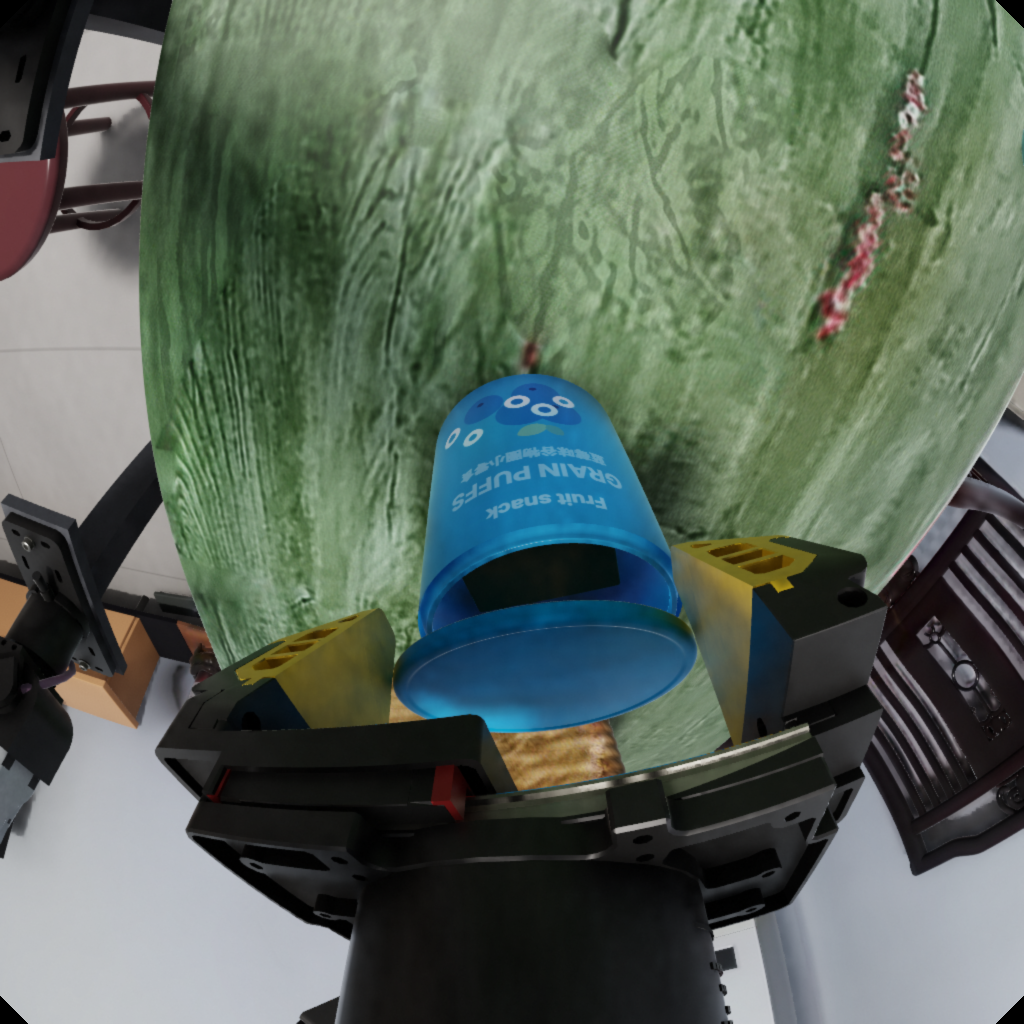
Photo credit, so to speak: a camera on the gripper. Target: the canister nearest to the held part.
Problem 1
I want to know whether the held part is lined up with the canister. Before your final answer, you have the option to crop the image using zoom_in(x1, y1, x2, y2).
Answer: zoom_in(250, 340, 760, 850)
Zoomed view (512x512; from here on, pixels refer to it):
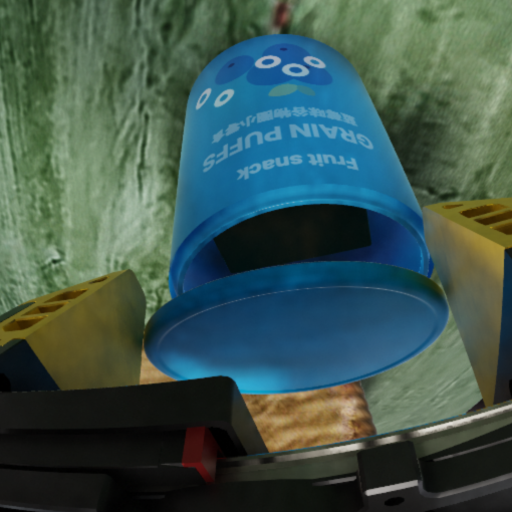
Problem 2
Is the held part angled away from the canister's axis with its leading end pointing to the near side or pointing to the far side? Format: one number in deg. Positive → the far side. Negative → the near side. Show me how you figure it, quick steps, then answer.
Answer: If it were straight, the held part would be seen about 59° from end-on
It's seen about 68° from end-on
Its tail end leans 68 - 59 = 9° to the far side, so its leading end points to the near side
=> -9
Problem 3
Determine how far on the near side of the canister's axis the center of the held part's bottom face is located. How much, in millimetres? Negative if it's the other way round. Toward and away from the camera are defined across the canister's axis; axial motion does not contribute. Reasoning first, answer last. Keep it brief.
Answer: Leading end at [297, 338], canister at [305, 293]
Gap along the axis ≈ 16.8 mm
Pushed straight on, it lands at [292, 298]
Its miss has a component of 2.8 px to the far side
Scale that way ≈ 1.64 px/mm
Offset = 2.8 / 1.64 = 1.7 mm
=> -1.7
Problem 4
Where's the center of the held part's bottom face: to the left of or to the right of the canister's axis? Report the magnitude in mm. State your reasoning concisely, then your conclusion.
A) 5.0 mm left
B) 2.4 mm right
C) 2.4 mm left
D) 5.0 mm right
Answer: Leading end at [297, 338], canister at [305, 293]
Gap along the axis ≈ 16.8 mm
Pushed straight on, it lands at [292, 298]
Its miss has a component of 14.1 px left
Scale that way ≈ 2.84 px/mm
Offset = 14.1 / 2.84 = 5.0 mm
=> A
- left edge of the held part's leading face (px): [152, 352]
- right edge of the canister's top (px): [429, 272]
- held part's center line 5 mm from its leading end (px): [299, 352]
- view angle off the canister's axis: 54°
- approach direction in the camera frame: [-0.06, -0.63, 0.77]
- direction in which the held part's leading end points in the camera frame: [-0.07, -0.75, 0.66]
